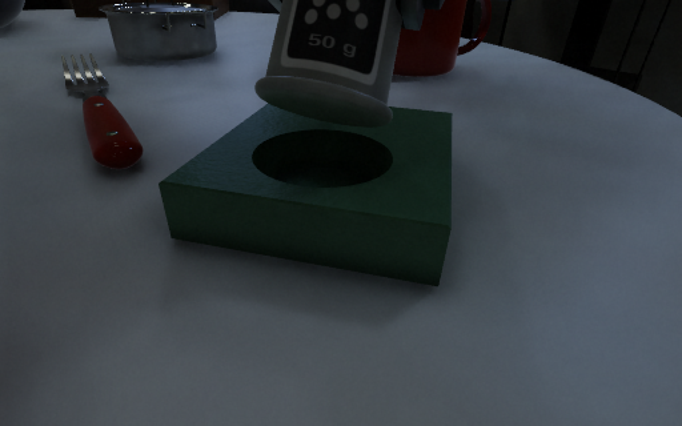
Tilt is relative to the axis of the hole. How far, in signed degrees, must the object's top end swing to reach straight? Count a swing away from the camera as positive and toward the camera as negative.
-28°
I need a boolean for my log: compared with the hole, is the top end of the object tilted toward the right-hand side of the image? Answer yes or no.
yes
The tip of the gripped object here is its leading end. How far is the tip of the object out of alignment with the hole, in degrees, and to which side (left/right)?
11 degrees, left
